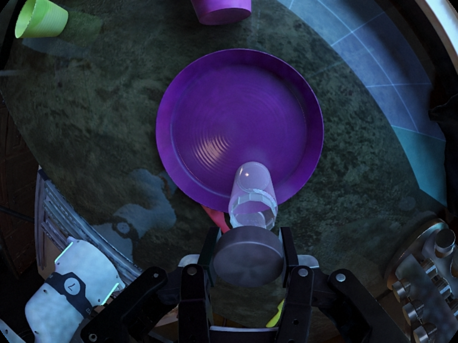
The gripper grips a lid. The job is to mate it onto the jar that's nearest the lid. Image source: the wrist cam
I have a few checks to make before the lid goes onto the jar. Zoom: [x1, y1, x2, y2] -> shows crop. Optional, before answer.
[190, 170, 330, 310]
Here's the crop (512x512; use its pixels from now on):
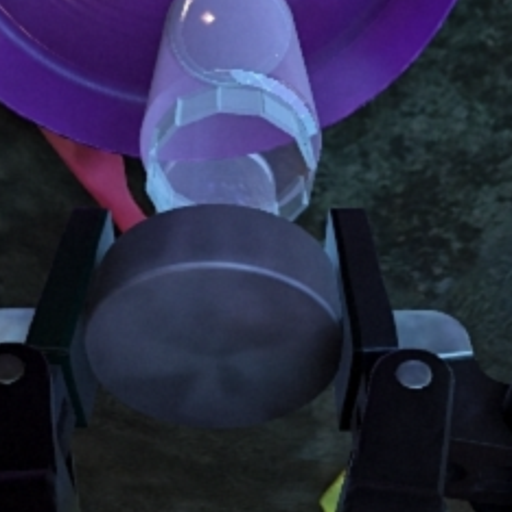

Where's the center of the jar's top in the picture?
(230, 181)

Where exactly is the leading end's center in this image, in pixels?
(216, 296)

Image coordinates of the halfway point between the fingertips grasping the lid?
(218, 245)

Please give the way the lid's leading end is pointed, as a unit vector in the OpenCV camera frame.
[0.12, -0.36, 0.93]

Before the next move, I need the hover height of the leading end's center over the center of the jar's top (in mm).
34 mm

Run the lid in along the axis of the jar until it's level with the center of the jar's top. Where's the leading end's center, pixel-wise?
(219, 190)

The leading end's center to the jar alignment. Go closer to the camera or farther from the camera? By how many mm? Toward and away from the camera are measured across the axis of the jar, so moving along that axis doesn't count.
closer, 3 mm

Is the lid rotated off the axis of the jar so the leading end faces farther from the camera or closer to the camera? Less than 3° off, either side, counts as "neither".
neither
